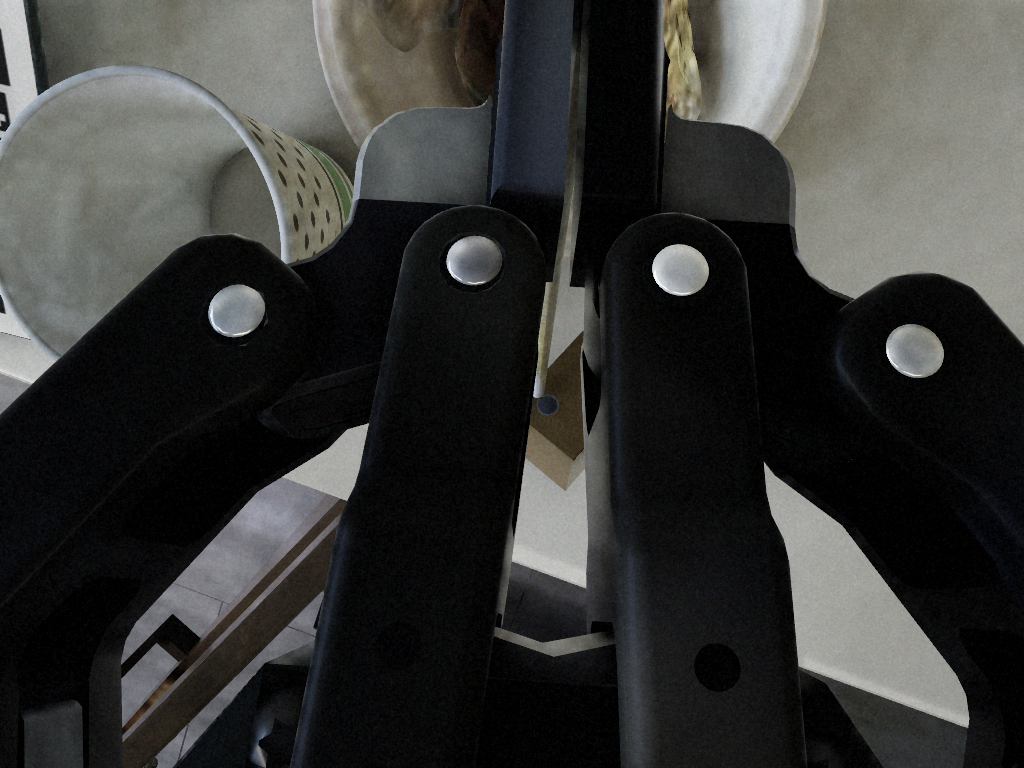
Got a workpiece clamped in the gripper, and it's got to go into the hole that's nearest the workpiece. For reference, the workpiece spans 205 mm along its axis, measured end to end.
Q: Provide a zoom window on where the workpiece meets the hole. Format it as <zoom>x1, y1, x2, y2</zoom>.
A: <zoom>490, 360, 590, 460</zoom>
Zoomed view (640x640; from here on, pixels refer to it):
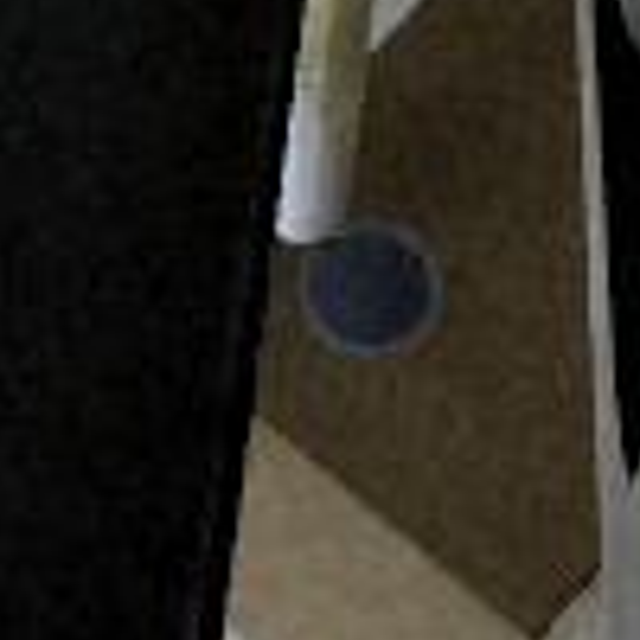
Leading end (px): (305, 202)
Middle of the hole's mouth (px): (369, 287)
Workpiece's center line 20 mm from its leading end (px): (316, 93)
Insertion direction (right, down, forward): [-0.01, 0.37, 0.93]
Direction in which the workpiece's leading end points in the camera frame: [0.00, 0.27, 0.96]
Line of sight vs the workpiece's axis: 15 degrees
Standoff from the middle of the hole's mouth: 2.2 mm
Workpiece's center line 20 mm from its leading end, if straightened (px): (319, 49)
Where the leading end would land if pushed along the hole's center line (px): (303, 217)
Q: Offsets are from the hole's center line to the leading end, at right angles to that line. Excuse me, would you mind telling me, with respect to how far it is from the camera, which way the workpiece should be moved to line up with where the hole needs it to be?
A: Nearer the camera
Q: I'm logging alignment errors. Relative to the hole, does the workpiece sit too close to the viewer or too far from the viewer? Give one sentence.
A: It sits too far from the viewer.
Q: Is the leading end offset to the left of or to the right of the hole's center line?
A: Left
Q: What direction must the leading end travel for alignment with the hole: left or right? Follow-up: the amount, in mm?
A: 3.8 mm right
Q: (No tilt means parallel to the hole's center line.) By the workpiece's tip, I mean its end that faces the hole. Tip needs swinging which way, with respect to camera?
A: Toward the camera.
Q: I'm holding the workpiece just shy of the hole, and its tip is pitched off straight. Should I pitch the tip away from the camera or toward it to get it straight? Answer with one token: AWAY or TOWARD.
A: TOWARD
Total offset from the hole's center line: 5.1 mm
